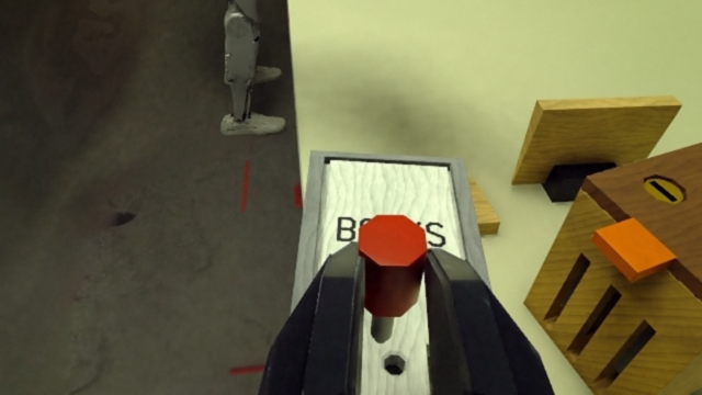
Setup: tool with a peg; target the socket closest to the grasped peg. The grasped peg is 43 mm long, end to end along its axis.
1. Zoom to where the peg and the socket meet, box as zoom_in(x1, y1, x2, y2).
zoom_in(300, 245, 450, 395)
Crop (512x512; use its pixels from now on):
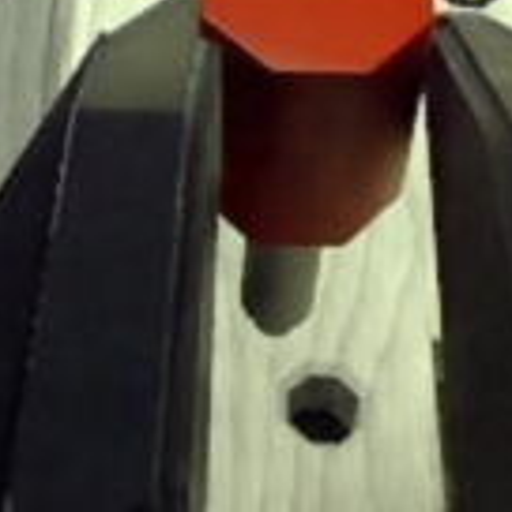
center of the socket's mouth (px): [324, 404]
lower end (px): [273, 321]
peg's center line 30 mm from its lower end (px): [300, 100]
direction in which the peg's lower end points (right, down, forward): [-0.02, 0.71, 0.70]
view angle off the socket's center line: 29°
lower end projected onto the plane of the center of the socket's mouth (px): [244, 488]
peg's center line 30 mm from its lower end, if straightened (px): [313, 98]
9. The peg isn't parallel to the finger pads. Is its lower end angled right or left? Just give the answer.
left
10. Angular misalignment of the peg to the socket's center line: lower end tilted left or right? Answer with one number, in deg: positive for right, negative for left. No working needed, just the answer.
1
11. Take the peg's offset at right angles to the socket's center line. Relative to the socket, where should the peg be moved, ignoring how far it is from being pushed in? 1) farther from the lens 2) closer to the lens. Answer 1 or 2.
1
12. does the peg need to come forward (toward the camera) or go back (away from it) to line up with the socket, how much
back, 10 mm
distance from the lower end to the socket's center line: 0.012 m
